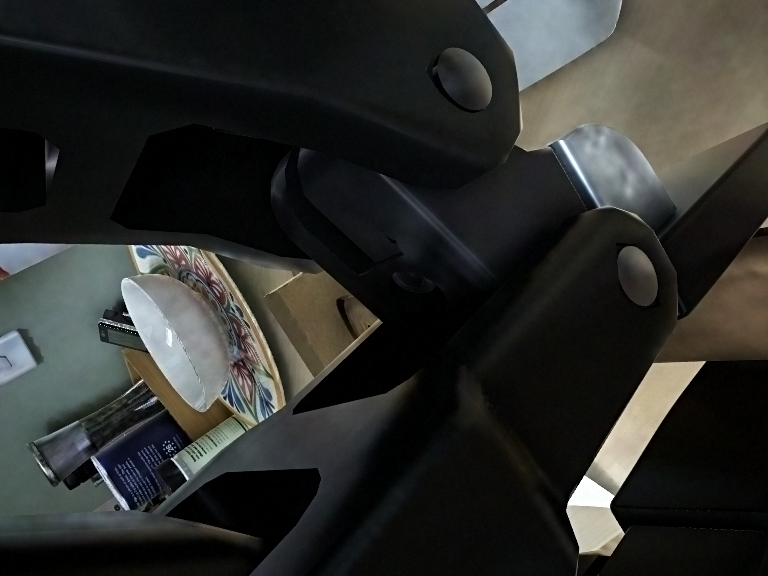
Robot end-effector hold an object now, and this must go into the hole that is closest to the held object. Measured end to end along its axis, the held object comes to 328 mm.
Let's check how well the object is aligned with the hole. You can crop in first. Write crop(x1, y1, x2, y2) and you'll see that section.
crop(280, 250, 440, 410)
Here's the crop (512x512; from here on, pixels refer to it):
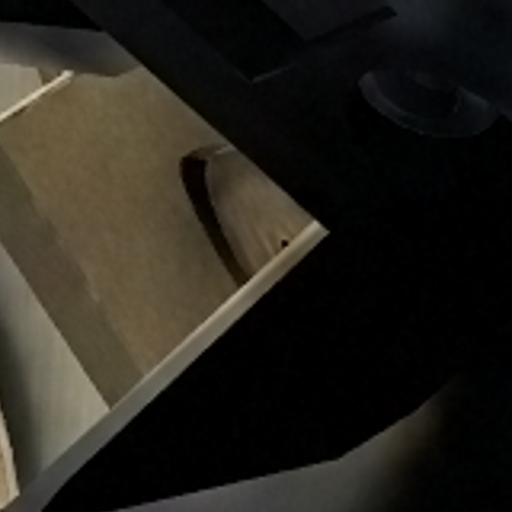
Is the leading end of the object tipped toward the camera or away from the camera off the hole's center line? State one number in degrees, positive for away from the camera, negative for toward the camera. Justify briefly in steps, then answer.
Leading end at [272, 241]
10 mm back along its center line: [296, 239]
If it were straight, that would be at [312, 230]
The difference has a component of 16.5 px toward the camera
At about 7.32 px/mm, that's 16.5 / 7.32 = 2.3 mm
Its rear end leans asin(2.3 / 10) = 13° that way, so its leading end points away from the camera
=> 13
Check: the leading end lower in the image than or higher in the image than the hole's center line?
Higher
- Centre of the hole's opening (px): [274, 248]
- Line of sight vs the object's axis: 16 degrees
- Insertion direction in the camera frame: [-0.50, 0.18, 0.85]
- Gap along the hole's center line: 2.7 mm
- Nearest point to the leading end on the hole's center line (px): [284, 245]
